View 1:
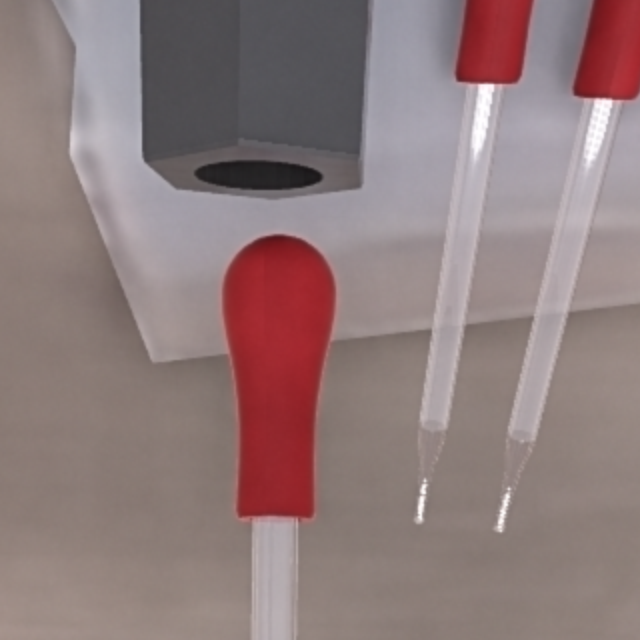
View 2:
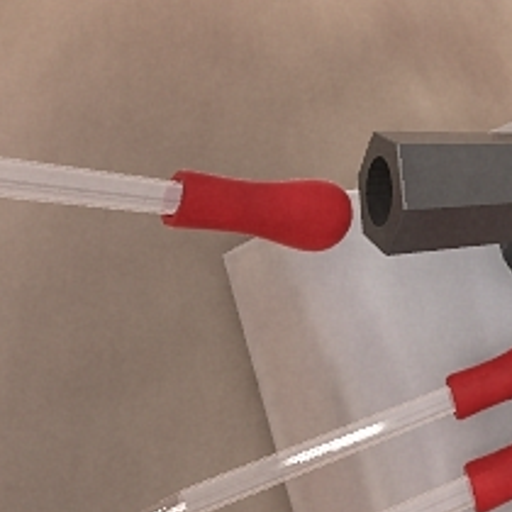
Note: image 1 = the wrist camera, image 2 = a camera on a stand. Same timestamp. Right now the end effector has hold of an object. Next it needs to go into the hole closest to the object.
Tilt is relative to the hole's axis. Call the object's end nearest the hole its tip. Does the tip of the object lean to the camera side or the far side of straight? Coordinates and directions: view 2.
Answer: It leans to the far side, by 15°.
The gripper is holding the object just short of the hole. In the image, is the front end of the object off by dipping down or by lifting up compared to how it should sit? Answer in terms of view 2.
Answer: down
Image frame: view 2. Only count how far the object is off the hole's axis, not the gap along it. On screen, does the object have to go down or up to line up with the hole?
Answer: Up
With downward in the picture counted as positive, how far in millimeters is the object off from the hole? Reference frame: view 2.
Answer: +5.8 mm
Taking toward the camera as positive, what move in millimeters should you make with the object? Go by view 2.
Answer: 3.3 mm
